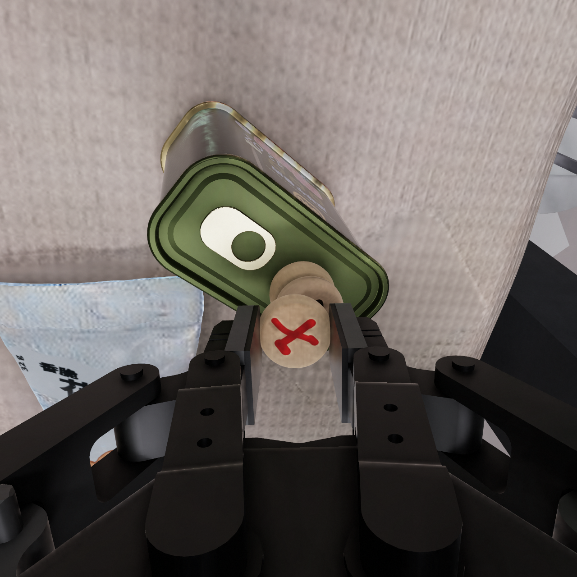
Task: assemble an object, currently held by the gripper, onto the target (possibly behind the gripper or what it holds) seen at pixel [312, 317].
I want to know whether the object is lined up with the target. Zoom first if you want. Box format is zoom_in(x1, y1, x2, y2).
zoom_in(210, 240, 400, 430)
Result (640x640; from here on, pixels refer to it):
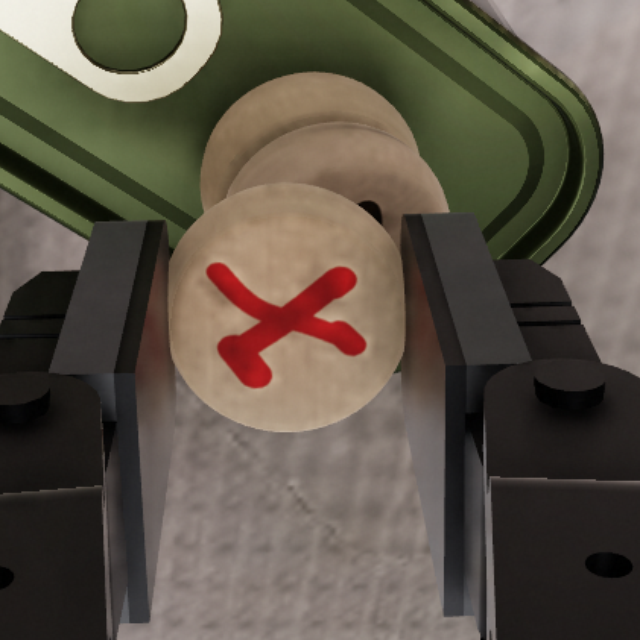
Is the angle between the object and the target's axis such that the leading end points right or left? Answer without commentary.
right
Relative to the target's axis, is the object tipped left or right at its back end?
left
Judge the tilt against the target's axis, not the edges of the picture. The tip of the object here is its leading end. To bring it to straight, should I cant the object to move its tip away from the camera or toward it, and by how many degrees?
Tip toward the camera, 17°
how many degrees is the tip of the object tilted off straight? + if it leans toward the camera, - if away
-17°
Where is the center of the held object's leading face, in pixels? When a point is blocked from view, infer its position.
[285, 288]
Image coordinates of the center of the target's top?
[345, 262]
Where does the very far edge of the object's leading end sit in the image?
[317, 389]
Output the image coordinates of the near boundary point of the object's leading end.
[252, 182]
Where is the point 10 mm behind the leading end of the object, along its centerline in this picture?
[286, 326]
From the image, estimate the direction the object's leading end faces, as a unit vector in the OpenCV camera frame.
[0.00, -0.29, 0.96]
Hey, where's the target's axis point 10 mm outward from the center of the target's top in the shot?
[366, 319]
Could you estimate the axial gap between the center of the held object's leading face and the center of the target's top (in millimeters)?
3
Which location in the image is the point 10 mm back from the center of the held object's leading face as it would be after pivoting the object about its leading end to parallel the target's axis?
[304, 348]
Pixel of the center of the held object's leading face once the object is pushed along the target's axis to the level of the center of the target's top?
[279, 269]
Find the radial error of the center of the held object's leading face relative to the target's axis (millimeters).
7
